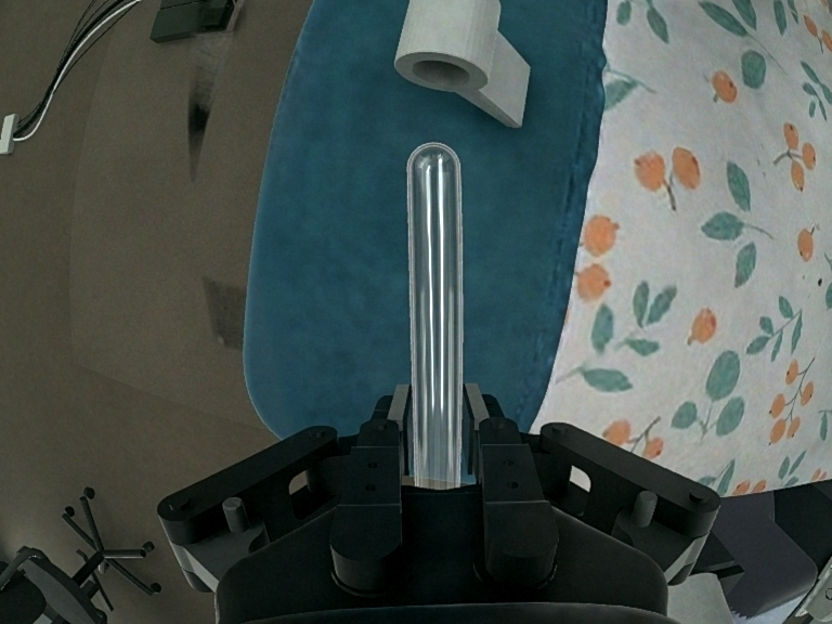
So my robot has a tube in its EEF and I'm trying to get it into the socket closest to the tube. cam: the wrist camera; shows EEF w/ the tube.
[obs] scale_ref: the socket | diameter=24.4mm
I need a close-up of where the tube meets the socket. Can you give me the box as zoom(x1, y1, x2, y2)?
zoom(290, 0, 730, 440)
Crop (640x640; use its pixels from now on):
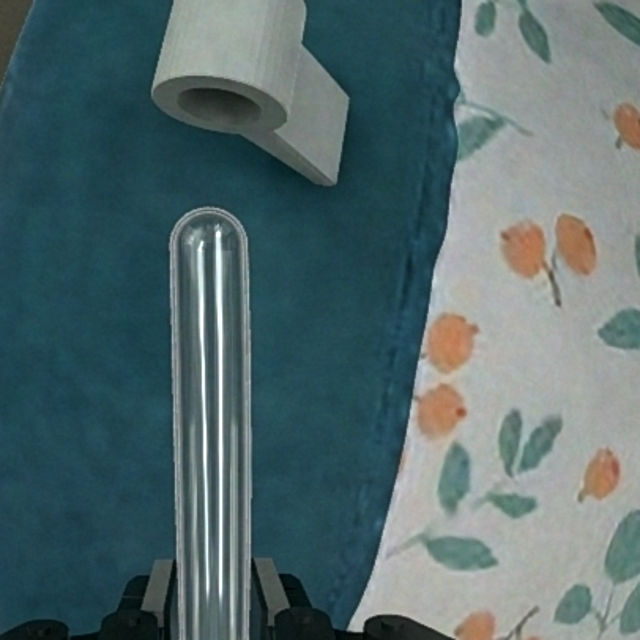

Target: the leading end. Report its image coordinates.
(207, 208)

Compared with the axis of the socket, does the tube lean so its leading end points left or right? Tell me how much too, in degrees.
left, 12 degrees

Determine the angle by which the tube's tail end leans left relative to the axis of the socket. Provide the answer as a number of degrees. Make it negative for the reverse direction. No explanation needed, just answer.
-12

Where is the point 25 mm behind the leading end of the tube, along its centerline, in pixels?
(210, 303)

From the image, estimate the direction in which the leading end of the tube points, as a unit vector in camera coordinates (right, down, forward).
[-0.02, -0.99, -0.17]

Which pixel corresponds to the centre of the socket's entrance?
(219, 107)

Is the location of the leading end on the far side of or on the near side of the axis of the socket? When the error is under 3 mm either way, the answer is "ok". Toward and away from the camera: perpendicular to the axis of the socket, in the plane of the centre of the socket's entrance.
near side

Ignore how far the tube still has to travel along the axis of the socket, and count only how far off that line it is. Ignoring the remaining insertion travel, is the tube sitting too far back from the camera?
No.

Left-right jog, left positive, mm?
2.3 mm

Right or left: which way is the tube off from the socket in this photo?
It's off to the right.

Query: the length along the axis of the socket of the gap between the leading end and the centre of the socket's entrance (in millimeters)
32.8 mm

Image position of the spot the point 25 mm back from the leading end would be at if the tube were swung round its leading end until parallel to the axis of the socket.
(189, 302)

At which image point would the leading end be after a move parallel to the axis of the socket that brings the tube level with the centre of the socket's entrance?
(230, 97)
